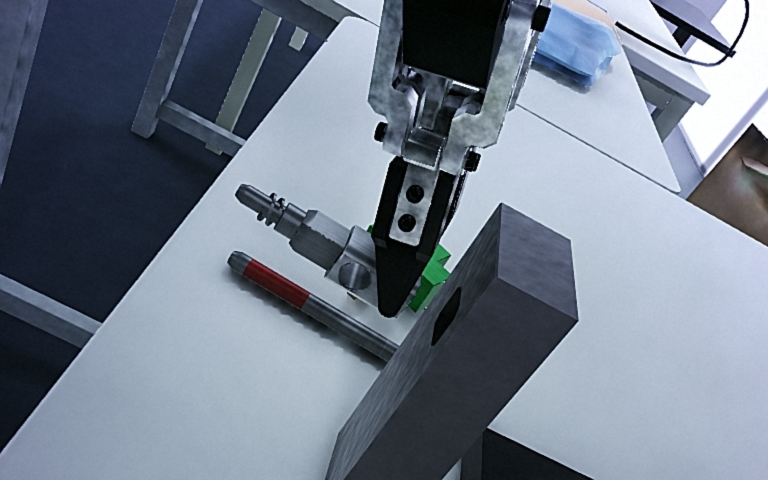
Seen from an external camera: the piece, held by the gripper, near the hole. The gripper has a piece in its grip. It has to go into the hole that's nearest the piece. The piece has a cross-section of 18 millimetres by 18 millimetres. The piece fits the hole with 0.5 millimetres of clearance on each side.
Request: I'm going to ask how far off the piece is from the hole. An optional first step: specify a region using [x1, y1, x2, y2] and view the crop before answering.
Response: [210, 150, 490, 430]
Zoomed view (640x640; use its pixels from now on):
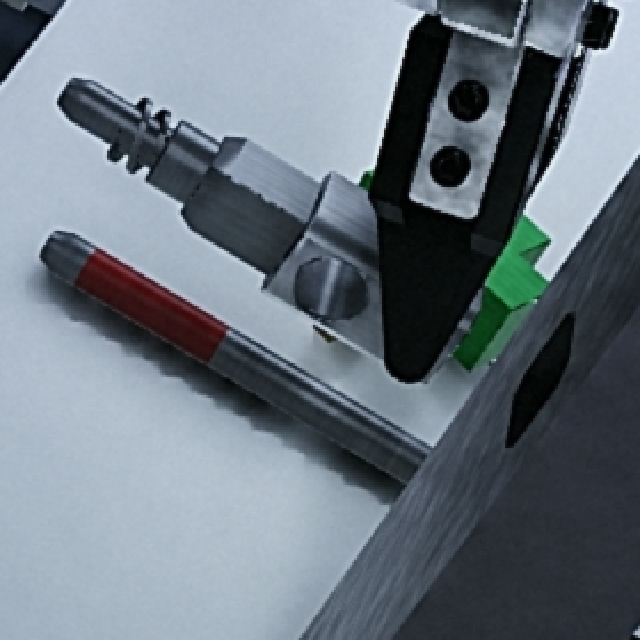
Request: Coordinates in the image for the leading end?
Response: (454, 326)
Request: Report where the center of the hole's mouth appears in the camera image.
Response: (540, 379)
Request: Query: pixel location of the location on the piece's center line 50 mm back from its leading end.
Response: (176, 158)
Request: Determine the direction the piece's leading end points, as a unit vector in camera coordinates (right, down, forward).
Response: [0.84, 0.52, 0.15]
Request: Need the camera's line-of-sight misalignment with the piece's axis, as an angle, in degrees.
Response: 78°
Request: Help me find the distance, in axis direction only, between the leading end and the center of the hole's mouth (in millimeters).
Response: 12.5 mm
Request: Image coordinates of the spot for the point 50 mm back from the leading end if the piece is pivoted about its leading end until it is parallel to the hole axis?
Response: (166, 175)
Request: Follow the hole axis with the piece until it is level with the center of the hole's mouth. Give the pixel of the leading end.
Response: (525, 363)
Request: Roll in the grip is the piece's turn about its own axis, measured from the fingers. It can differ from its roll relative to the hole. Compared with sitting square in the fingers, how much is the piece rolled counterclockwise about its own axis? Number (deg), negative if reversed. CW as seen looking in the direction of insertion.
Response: -1
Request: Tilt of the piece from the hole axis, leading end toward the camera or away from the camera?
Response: Away
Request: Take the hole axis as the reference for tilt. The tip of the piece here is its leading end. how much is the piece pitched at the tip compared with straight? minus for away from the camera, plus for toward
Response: -3°
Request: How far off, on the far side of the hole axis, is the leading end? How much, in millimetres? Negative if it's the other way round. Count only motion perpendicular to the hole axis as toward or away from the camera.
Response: 14.2
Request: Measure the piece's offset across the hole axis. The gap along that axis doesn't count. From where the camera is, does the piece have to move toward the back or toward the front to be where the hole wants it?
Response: front
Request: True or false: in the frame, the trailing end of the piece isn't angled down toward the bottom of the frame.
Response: True
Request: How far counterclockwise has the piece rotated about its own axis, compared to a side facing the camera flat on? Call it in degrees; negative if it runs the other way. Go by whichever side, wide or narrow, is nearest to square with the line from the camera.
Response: -34
